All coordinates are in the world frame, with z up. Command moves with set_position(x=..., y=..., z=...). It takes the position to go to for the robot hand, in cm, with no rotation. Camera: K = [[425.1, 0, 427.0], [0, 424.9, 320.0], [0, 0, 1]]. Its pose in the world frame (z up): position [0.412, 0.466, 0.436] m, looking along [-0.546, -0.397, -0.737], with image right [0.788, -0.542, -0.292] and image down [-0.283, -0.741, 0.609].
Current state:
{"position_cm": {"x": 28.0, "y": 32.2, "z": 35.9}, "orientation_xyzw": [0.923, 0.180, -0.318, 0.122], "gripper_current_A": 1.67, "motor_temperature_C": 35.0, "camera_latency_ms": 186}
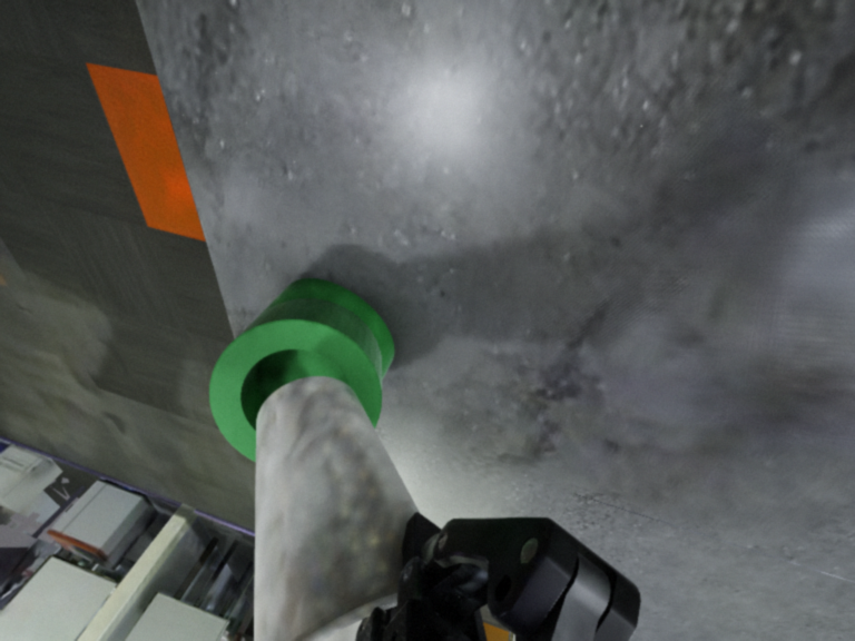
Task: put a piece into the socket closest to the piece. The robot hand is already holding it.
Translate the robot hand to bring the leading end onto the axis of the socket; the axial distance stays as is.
set_position(x=27.3, y=32.9, z=36.3)
